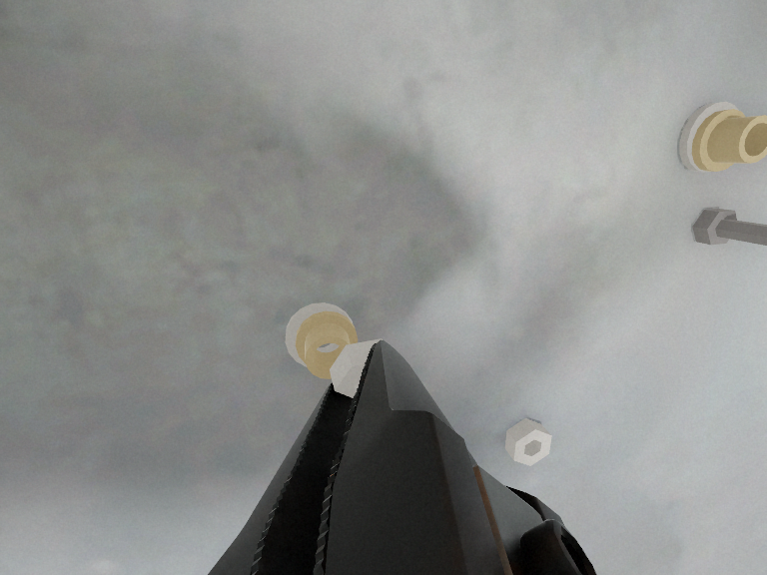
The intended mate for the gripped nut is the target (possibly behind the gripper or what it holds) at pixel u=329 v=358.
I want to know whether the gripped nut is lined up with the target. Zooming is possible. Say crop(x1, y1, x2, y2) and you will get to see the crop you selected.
crop(270, 260, 440, 430)
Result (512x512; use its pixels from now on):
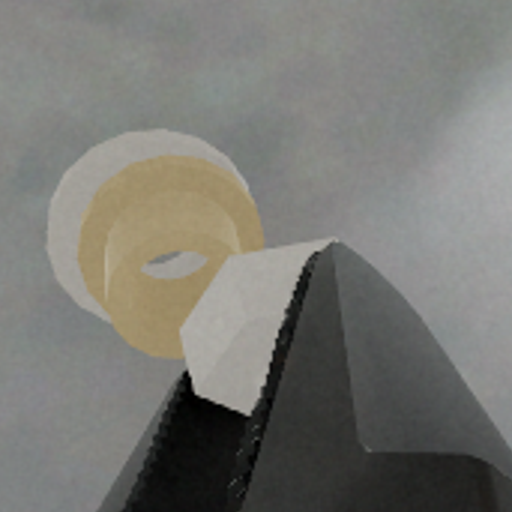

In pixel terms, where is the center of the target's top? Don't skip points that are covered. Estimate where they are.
[179, 296]

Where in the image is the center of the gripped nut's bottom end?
[282, 309]

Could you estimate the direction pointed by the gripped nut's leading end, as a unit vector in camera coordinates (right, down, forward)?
[-0.27, -0.59, 0.76]

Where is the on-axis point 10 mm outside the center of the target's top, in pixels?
[192, 376]

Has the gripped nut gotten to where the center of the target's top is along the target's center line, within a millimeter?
No

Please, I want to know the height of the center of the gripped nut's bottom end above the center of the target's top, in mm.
8.5

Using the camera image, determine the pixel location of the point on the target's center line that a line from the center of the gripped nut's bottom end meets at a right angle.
[190, 362]

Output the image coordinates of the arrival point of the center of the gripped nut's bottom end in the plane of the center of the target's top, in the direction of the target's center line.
[262, 249]

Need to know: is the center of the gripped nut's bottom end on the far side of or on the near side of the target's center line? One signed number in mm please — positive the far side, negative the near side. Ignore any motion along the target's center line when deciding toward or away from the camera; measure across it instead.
-2.0

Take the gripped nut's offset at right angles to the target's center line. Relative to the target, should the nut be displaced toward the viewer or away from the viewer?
Away from the viewer

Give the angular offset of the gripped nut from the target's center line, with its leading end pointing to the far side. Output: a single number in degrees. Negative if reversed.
-19

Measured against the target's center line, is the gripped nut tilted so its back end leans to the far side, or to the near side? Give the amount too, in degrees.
19° to the far side

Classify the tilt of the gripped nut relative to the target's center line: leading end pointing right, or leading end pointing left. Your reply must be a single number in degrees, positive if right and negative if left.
-1

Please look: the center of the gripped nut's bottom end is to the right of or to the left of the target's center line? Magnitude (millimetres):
6.3 mm right
